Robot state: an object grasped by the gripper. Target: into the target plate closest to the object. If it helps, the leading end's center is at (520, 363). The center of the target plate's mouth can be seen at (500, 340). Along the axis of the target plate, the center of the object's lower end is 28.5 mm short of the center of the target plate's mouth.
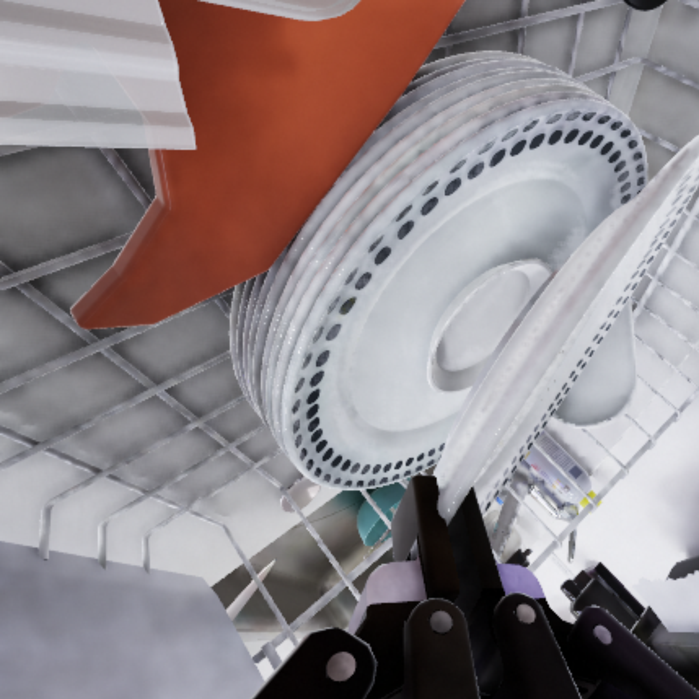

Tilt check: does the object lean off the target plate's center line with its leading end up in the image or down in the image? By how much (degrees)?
9° down
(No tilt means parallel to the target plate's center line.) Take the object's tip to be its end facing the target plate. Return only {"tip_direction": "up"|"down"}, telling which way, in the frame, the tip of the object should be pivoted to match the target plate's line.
{"tip_direction": "up"}
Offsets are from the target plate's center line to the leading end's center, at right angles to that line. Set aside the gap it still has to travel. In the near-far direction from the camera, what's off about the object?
It's too near the camera.
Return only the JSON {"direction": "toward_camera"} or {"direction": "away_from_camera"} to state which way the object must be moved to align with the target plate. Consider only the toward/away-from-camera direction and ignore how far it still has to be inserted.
{"direction": "away_from_camera"}
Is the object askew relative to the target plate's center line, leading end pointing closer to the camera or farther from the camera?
closer
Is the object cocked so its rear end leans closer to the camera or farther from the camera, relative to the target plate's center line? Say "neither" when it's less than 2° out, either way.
farther
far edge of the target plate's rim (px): (541, 379)
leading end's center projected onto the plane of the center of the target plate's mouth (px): (486, 332)
